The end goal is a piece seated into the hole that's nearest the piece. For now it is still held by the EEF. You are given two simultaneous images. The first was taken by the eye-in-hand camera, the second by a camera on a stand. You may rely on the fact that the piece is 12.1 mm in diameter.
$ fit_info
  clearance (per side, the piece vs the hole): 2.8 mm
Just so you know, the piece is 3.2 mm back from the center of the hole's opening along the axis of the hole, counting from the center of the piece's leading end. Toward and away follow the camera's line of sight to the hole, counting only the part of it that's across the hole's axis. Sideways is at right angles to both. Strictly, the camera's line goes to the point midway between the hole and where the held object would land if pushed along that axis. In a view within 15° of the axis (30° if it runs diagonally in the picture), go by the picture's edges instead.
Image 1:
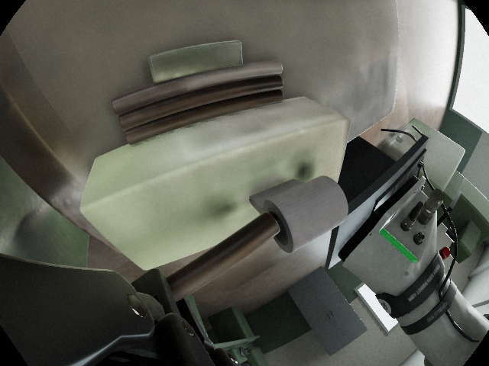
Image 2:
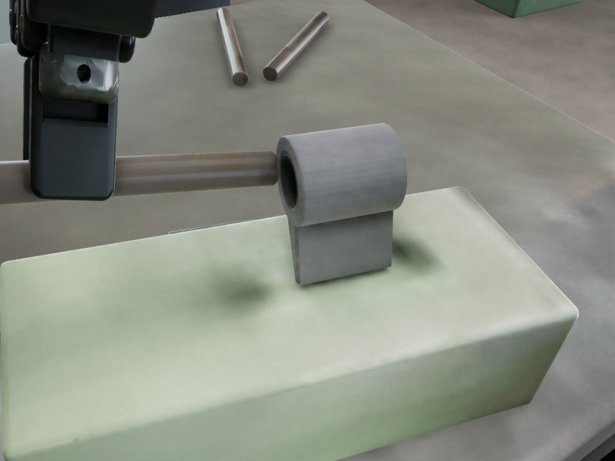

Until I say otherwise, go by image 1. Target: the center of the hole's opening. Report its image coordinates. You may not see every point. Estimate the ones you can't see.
[276, 226]
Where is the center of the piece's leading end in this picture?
[272, 221]
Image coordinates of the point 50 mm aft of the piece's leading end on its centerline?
[182, 282]
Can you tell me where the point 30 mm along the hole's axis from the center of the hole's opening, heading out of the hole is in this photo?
[222, 251]
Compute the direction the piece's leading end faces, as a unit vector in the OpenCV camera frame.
[0.80, -0.51, 0.30]
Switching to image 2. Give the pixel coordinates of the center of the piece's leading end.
[272, 168]
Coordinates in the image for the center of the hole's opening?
[288, 182]
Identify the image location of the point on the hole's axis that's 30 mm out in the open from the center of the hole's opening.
[199, 195]
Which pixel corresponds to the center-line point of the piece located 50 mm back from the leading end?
[122, 176]
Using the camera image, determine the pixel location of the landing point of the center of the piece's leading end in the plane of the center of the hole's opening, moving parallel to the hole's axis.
[281, 167]
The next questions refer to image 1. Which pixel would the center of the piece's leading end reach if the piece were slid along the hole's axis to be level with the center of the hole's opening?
[278, 218]
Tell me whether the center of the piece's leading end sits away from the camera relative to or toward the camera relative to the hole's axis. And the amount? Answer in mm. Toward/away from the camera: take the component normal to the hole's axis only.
Toward, 7 mm
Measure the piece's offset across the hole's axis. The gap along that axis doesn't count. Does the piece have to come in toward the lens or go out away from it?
out
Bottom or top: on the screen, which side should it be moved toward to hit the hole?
bottom
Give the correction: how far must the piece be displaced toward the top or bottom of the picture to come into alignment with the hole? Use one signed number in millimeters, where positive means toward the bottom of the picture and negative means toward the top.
+3 mm
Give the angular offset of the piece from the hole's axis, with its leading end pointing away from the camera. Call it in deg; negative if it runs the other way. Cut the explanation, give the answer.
0
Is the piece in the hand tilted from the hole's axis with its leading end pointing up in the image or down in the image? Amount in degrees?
Up, 12 degrees
